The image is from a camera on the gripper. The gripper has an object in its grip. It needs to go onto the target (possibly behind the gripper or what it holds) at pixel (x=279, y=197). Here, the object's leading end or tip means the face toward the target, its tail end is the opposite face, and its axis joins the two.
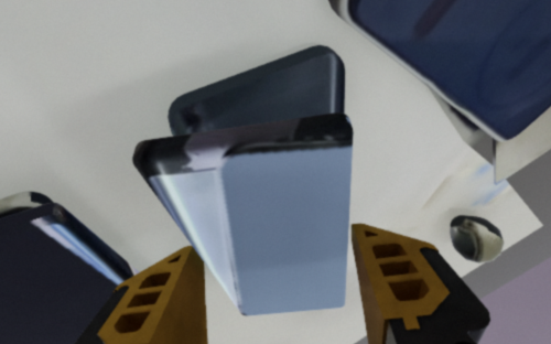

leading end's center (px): (269, 240)
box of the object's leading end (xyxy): [149, 115, 348, 302]
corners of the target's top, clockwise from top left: (158, 108), (347, 49), (342, 244), (240, 281)
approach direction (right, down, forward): [-0.31, -0.72, 0.62]
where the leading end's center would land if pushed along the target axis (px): (256, 205)
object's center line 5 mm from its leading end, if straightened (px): (273, 249)
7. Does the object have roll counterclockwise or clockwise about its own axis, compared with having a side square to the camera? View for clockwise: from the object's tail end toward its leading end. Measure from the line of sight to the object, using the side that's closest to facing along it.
counterclockwise
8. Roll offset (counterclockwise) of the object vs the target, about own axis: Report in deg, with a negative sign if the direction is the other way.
0
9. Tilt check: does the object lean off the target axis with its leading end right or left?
right
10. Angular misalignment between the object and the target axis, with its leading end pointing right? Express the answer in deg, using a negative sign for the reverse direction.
15
